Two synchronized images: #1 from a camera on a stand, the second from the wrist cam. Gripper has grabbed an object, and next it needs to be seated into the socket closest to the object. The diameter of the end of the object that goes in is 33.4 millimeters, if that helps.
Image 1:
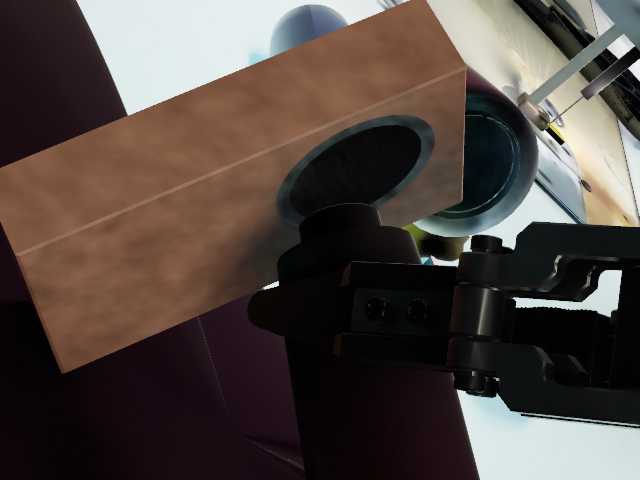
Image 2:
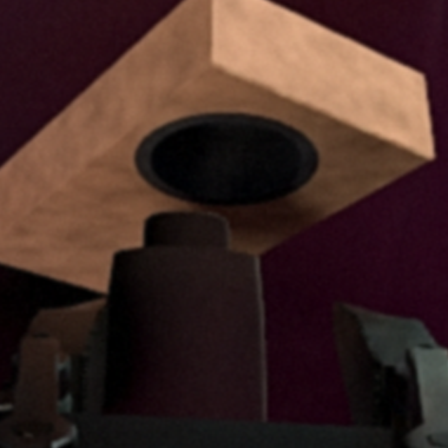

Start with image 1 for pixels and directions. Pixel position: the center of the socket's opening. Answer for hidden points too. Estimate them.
(356, 173)
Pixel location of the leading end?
(338, 217)
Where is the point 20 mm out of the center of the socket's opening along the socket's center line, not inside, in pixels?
(393, 239)
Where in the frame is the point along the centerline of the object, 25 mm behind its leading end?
(359, 318)
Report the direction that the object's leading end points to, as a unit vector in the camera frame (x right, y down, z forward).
[-0.19, -0.92, 0.33]
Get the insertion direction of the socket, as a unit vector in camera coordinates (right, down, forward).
[-0.42, -0.78, 0.46]
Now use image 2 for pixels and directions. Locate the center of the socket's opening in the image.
(226, 162)
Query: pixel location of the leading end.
(186, 217)
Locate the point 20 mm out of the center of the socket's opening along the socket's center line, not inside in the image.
(225, 243)
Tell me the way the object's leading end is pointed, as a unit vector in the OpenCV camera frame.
[0.03, -0.96, 0.29]
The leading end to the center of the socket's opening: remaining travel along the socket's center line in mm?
11 mm
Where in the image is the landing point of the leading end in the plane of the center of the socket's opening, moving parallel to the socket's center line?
(187, 174)
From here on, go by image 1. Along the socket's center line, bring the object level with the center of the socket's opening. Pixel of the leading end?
(318, 180)
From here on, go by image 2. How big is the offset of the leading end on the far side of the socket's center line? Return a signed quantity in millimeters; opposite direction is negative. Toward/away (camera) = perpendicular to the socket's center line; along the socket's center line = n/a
6
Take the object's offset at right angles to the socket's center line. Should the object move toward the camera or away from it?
toward
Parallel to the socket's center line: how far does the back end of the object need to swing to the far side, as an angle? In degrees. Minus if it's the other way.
-17.5
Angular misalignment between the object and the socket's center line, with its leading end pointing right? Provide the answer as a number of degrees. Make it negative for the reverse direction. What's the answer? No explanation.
0.0
